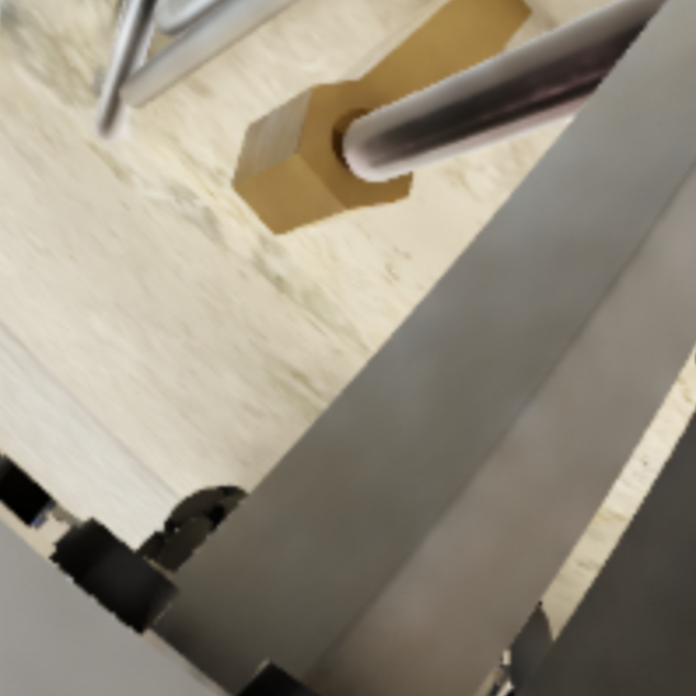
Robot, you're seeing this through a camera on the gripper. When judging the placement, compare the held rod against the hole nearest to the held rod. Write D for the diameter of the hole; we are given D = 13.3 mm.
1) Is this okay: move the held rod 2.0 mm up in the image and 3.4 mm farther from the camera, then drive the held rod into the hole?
Not yet. Swing the held rod's back end 2° farther from the camera, pivoting on its leading end. Then make that move, and slide it straight in.
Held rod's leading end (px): [371, 149]
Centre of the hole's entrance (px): [362, 141]
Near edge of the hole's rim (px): [334, 154]
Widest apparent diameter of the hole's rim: 70 px
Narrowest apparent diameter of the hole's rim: 59 px
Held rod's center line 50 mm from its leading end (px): [523, 89]
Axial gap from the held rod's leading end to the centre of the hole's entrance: 7.6 mm
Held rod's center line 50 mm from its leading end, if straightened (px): [530, 76]
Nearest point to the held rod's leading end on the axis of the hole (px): [380, 132]
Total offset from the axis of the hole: 4.0 mm
